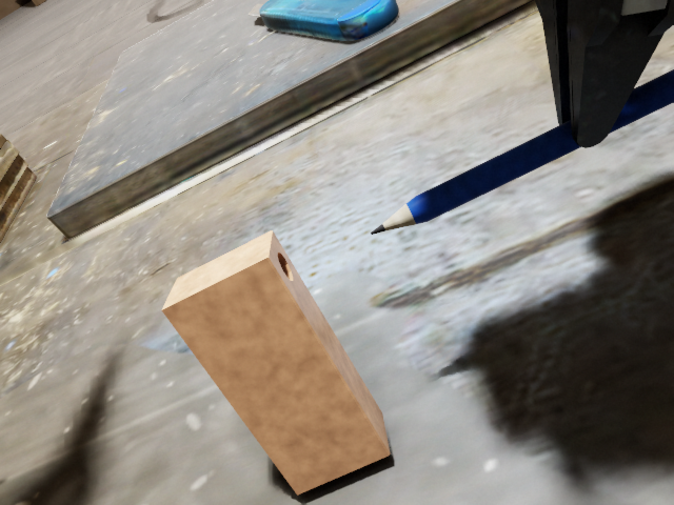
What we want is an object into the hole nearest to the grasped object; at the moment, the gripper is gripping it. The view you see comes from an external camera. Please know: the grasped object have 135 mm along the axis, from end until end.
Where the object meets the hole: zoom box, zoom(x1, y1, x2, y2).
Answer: zoom(220, 120, 490, 390)
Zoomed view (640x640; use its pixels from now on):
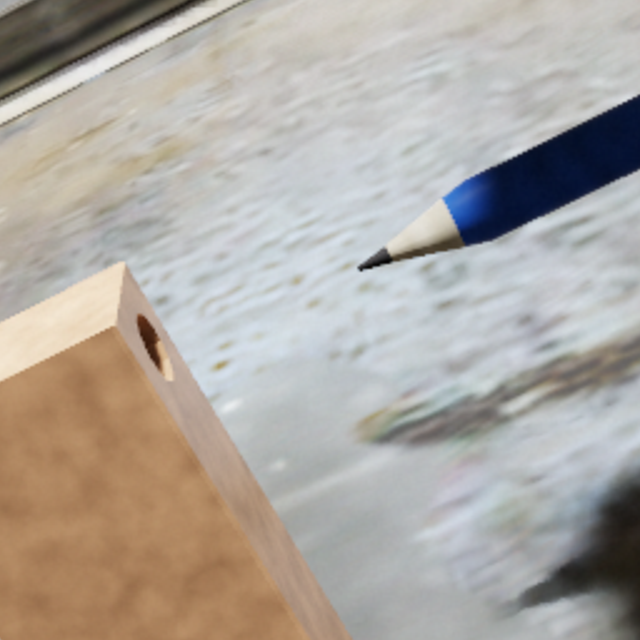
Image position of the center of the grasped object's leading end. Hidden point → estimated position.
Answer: (358, 269)
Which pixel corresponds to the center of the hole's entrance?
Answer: (154, 347)
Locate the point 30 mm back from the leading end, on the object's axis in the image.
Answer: (600, 151)
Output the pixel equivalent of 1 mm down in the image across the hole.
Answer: 8.8
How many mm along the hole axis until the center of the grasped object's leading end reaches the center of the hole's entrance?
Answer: 24.1 mm
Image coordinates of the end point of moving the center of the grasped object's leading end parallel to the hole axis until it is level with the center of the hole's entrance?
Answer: (172, 360)
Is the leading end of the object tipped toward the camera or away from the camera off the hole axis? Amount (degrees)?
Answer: toward, 0.8°
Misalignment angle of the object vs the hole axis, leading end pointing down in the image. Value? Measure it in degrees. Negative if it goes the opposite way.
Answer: -0.2
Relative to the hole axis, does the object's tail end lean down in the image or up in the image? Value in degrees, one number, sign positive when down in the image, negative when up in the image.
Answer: 0.2
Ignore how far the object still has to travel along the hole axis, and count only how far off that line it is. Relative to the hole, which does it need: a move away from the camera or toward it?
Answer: toward
